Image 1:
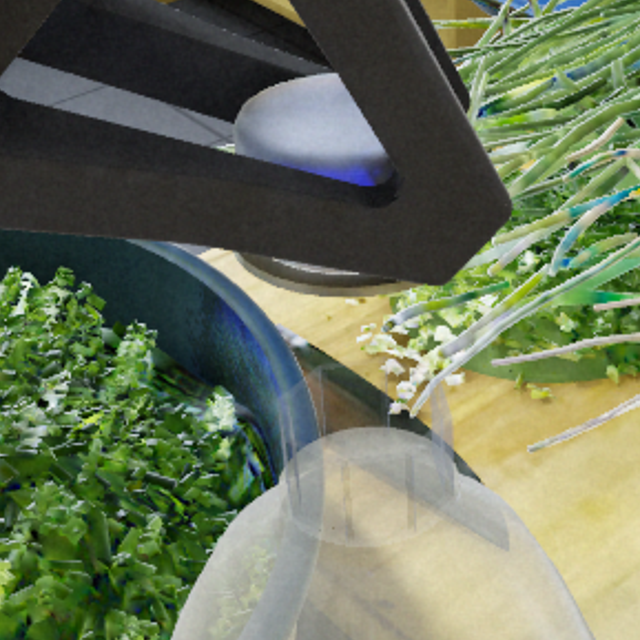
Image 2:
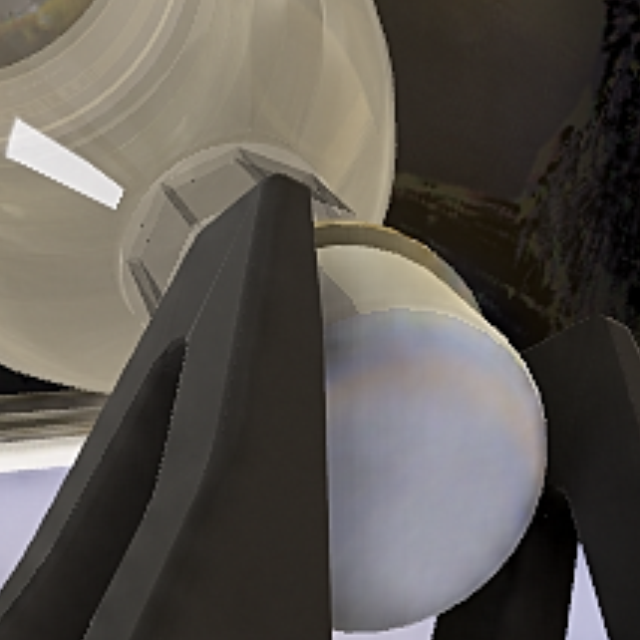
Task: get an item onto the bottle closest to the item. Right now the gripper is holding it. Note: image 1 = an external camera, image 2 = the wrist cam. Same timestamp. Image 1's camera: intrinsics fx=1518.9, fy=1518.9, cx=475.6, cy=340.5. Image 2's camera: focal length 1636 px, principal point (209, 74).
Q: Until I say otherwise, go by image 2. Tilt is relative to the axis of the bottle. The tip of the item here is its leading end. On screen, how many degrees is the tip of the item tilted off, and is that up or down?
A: 2.7°, down
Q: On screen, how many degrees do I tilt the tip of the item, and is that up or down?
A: 2.7°, up
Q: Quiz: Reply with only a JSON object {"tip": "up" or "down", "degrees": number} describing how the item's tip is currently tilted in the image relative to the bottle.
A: {"tip": "down", "degrees": 2.7}
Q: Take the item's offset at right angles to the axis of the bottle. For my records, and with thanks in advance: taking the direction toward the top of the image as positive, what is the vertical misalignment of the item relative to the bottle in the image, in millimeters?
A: +2.1 mm
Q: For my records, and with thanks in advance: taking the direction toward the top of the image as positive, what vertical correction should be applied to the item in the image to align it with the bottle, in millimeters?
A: -2.1 mm
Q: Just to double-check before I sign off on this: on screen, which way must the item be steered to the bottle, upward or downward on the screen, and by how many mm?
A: Downward, 2.1 mm
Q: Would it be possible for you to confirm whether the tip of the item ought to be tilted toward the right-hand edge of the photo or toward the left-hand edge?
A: It ought to be tilted toward the left-hand edge.
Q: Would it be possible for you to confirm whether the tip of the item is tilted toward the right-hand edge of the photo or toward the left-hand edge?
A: It is tilted toward the right-hand edge.
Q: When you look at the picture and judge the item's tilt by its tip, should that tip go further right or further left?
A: The tip should go further left.
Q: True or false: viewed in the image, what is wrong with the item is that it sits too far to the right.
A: False
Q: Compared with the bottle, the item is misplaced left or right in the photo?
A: Left
